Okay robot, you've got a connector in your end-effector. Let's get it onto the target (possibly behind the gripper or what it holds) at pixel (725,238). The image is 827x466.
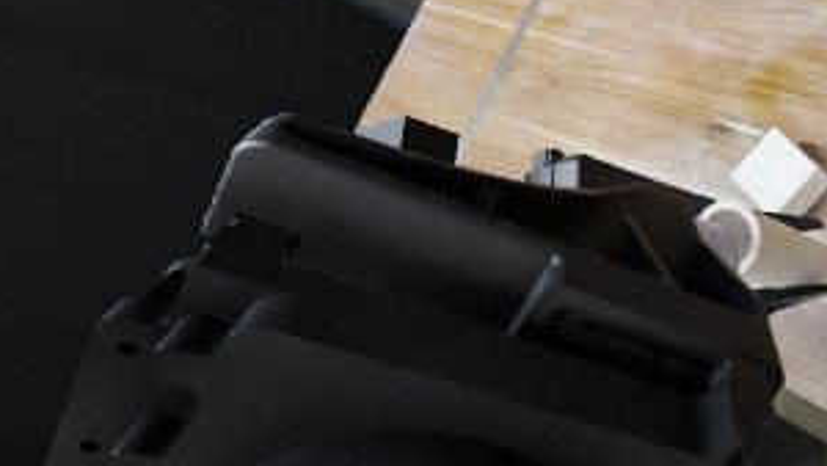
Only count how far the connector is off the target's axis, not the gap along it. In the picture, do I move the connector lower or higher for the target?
Move it higher in the picture.
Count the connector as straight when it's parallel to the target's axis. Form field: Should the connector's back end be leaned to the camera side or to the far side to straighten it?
The back end should be leaned 26° to the camera side.
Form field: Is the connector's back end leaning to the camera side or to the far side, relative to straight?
The back end leans 26° to the far side.
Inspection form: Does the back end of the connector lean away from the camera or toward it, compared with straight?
The back end leans 26° away from the camera.
